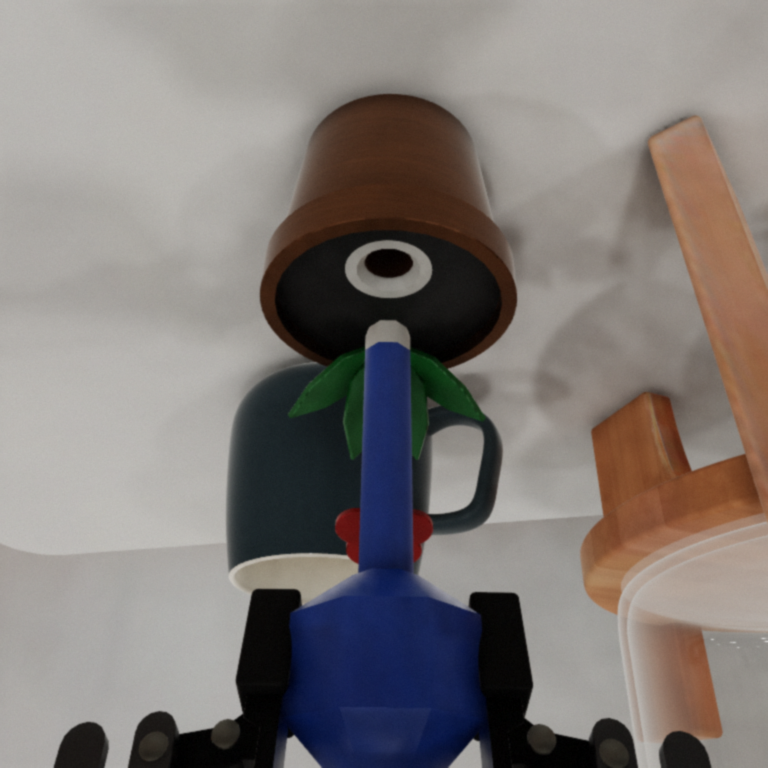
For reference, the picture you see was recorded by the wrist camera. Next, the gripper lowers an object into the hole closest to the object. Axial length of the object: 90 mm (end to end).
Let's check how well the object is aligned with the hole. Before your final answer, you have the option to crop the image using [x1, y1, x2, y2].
[210, 170, 600, 560]
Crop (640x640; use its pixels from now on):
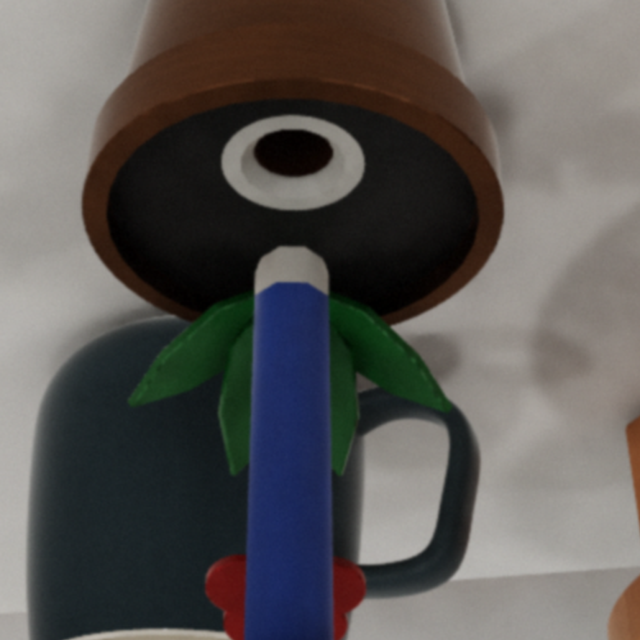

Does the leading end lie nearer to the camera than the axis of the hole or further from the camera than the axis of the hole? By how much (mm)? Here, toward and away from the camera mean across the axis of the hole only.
Nearer, 5 mm

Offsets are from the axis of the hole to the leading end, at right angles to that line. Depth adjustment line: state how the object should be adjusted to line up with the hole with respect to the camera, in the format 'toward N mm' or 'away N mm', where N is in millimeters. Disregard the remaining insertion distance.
away 5 mm

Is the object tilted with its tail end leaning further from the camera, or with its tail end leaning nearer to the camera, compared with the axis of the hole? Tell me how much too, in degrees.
Nearer, 3°

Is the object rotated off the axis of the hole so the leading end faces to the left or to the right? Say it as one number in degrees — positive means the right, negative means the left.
-1

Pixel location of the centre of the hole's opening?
(293, 165)

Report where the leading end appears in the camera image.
(291, 264)

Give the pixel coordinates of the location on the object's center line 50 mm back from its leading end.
(289, 604)

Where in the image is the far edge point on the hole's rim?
(292, 196)

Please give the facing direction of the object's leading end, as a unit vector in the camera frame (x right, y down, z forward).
[0.01, -0.82, 0.57]

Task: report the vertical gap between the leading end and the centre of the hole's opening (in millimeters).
22 mm

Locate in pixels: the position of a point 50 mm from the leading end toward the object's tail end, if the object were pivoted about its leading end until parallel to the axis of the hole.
(284, 612)

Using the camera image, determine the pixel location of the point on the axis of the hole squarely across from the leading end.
(290, 285)

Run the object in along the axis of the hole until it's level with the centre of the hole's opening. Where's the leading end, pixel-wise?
(294, 143)
